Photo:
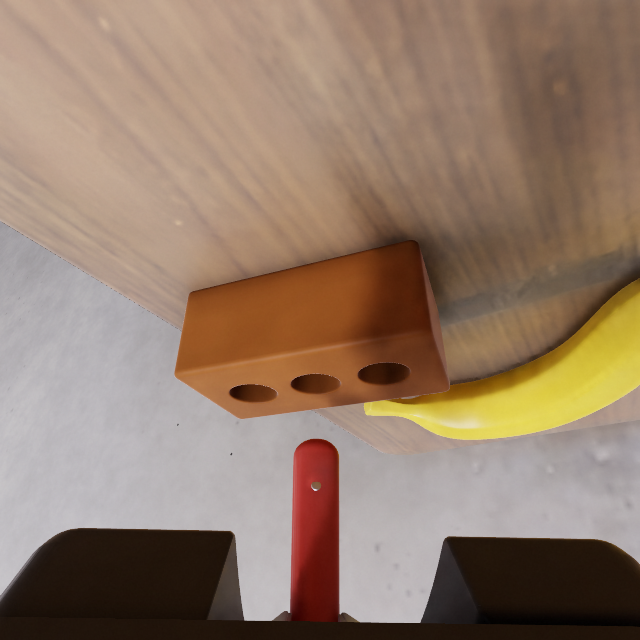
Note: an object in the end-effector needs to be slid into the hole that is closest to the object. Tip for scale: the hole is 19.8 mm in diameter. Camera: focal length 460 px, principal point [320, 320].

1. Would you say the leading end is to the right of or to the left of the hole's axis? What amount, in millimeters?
0.0 mm

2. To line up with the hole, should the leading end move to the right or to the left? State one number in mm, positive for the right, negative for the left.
0.0

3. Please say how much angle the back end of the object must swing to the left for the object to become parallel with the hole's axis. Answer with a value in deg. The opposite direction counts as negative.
-1

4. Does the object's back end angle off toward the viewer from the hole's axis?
yes

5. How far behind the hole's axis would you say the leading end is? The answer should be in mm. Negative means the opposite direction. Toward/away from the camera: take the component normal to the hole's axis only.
0.0

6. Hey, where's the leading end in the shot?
[316, 441]

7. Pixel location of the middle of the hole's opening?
[315, 384]

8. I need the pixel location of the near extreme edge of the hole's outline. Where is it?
[315, 373]

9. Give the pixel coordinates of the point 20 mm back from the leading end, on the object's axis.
[315, 496]

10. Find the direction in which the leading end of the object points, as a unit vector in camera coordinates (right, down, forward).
[0.01, -0.79, 0.61]

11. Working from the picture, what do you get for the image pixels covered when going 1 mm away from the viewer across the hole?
1.0

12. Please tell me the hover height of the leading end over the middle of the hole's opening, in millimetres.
23.1 mm

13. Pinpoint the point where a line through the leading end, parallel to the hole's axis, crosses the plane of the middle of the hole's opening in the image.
[315, 384]
